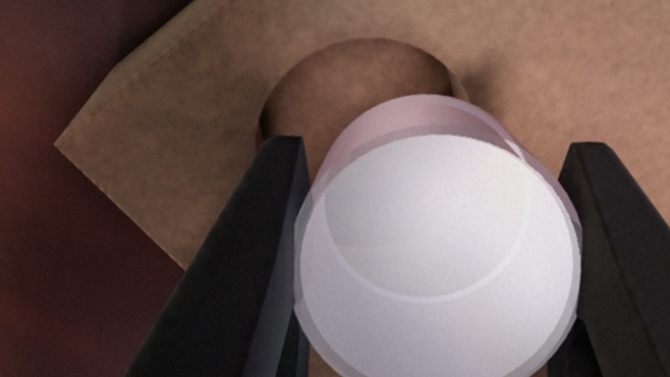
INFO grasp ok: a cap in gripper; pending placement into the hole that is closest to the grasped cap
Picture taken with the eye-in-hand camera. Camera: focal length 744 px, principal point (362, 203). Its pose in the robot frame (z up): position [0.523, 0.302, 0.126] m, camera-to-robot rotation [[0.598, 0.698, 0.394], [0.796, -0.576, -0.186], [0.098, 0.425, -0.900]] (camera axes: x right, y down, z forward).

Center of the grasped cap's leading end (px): (424, 203)
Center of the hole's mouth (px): (367, 148)
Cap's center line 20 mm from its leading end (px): (433, 257)
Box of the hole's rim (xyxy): [255, 37, 476, 247]
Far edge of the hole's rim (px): (401, 240)
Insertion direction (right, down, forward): [-0.10, -0.42, 0.90]
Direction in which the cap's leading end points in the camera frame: [0.04, -0.24, 0.97]

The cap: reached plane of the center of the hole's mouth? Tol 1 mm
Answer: No
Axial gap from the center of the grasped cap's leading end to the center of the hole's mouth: 12 mm
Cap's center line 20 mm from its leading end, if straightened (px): (462, 296)
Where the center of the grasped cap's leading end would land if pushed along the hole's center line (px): (408, 164)

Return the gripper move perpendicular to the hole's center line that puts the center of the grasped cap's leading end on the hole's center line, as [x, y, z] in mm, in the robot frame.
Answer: [-5.0, -2.9, 0.0]

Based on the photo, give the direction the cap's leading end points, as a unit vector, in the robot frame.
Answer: [0.24, -0.01, -0.97]

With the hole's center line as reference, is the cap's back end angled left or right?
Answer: Left

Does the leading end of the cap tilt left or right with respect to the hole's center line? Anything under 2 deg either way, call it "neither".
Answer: Right

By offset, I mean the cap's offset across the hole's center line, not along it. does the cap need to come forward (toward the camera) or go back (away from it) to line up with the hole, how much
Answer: forward, 4 mm

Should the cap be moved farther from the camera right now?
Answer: No

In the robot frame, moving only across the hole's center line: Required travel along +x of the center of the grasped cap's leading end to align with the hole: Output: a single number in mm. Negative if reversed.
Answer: -5

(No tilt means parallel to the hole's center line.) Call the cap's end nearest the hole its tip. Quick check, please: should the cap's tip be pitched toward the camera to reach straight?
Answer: Yes

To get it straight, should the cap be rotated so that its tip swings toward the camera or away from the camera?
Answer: Toward the camera

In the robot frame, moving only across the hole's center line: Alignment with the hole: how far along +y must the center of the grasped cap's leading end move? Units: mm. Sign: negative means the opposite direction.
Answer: -3
